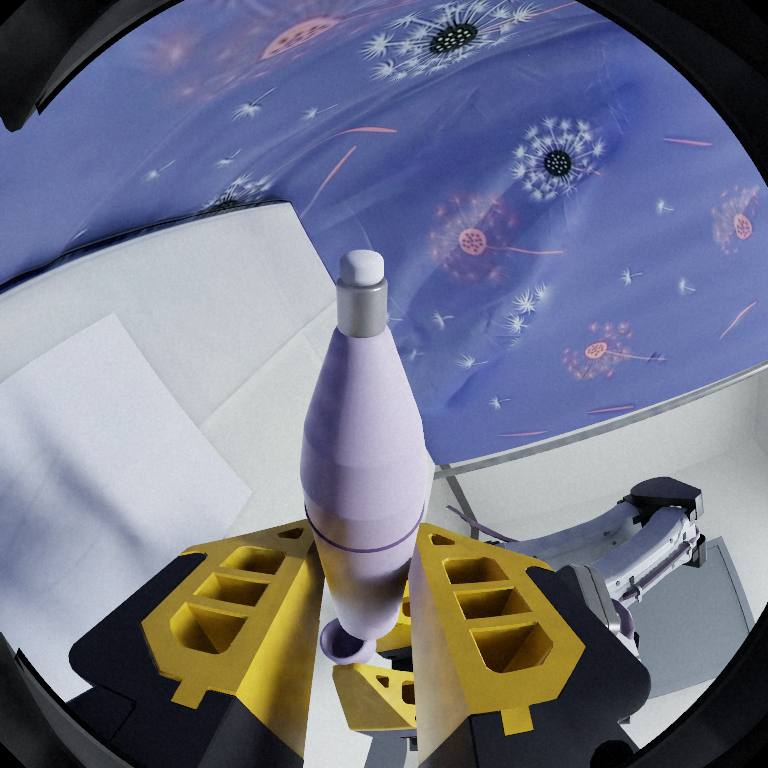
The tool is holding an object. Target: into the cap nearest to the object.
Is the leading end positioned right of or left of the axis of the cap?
right

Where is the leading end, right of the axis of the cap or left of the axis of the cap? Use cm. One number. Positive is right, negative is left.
+1.19

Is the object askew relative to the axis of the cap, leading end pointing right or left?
left

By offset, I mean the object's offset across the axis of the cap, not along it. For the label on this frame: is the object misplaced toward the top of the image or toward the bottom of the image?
Top

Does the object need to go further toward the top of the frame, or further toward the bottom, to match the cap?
Further toward the bottom

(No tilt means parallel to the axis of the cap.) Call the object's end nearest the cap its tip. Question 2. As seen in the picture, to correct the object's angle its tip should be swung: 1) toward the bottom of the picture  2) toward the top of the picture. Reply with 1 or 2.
1

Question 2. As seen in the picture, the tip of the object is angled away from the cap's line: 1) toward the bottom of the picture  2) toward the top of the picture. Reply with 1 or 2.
2
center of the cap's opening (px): [343, 637]
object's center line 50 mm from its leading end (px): [366, 578]
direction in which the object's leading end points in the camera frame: [-0.03, 0.79, 0.61]
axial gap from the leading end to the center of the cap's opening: 0.51 cm
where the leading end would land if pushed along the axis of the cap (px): [371, 626]
